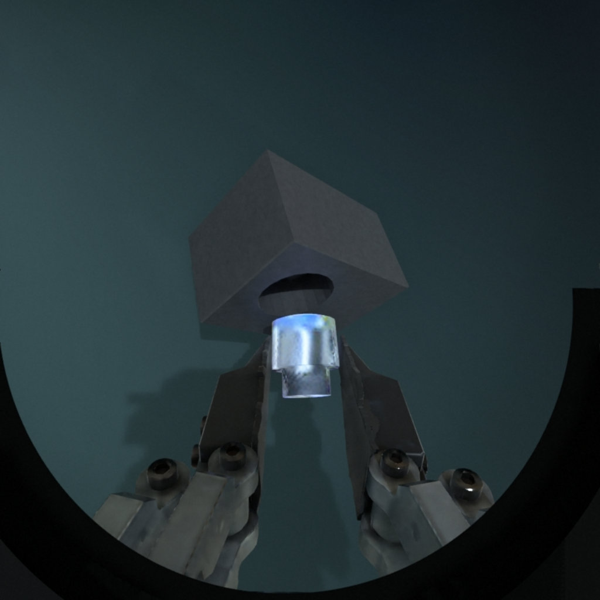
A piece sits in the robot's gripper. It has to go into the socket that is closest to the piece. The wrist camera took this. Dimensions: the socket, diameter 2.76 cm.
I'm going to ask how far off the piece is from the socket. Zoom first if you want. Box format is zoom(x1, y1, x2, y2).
zoom(180, 230, 380, 430)
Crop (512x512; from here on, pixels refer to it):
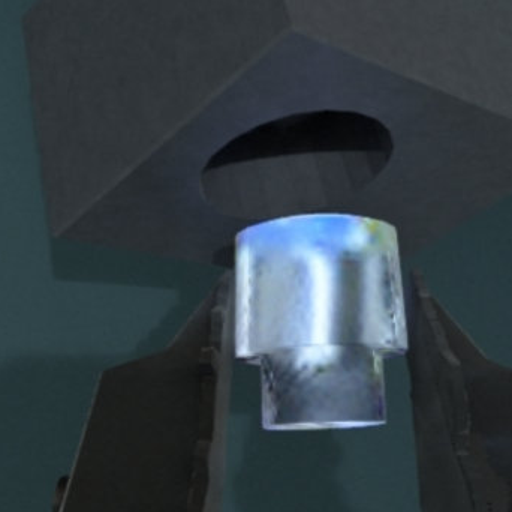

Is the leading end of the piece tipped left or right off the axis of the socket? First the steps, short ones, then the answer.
Leading end at (315, 229)
20 mm back along its center line: (322, 377)
If it were straight, that would be at (353, 365)
The difference has a component of 33.3 px left
At about 7.74 px/mm, that's 33.3 / 7.74 = 4.3 mm
Its rear end leans asin(4.3 / 20) = 12° that way, so its leading end points right
Answer: right

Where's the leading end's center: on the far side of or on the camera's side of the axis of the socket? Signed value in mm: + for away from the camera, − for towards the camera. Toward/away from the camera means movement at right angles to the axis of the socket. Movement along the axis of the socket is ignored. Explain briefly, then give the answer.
Leading end at (315, 229), socket at (297, 168)
Gap along the axis ≈ 8.6 mm
Pushed straight in, it lands at (300, 175)
Its miss has a component of 7.6 px away from the camera
Scale that way ≈ 3.5 px/mm
Offset = 7.6 / 3.5 = 2.2 mm
Answer: 2.2

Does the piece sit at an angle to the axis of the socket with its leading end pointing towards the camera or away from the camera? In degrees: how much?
towards, 12 degrees

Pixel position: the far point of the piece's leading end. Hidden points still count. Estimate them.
(323, 246)

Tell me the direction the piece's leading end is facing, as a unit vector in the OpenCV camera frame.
[-0.05, -0.96, 0.28]

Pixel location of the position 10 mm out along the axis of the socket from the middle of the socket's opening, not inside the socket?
(314, 231)

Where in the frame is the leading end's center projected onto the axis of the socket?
(312, 222)

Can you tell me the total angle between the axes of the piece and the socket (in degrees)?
17 degrees
